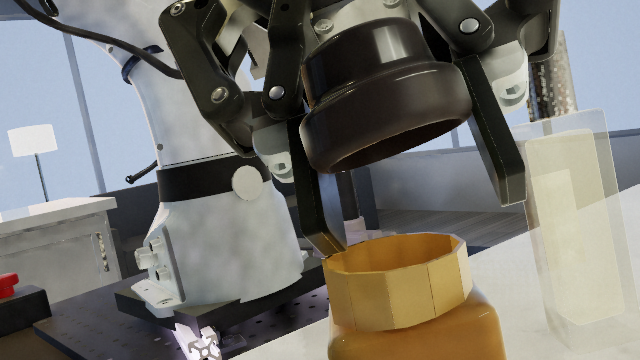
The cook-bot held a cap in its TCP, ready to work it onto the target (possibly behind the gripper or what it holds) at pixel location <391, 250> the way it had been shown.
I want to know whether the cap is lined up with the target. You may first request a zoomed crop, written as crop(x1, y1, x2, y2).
crop(280, 0, 610, 330)
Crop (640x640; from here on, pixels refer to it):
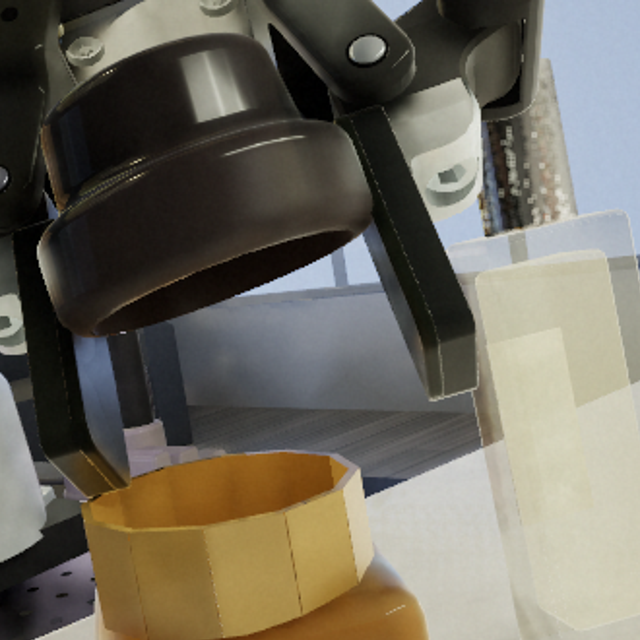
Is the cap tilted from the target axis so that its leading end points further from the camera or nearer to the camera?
Nearer
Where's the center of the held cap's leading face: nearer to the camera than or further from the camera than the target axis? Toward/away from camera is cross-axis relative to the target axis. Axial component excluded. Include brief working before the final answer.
Leading end at [221, 285], target at [215, 486]
Gap along the axis ≈ 27.1 mm
Pushed straight on, it lands at [255, 472]
Its miss has a component of 8.0 px further from the camera
Scale that way ≈ 1.71 px/mm
Offset = 8.0 / 1.71 = 4.7 mm
So: Further
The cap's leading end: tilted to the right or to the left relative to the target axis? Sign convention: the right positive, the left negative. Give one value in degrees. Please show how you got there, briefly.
Leading end at [221, 285]
30 mm back along its center line: [148, 92]
If it were straight, that would be at [183, 71]
The difference has a component of 38.0 px to the left
At about 7.15 px/mm, that's 38.0 / 7.15 = 5.3 mm
Its top leans asin(5.3 / 30) = 10° that way, so its leading end points to the right
So: 10
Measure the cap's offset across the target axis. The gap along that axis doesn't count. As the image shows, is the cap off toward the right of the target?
Yes
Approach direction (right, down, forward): [0.19, 0.98, 0.09]
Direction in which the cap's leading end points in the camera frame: [0.33, 0.93, -0.12]
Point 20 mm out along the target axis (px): [190, 346]
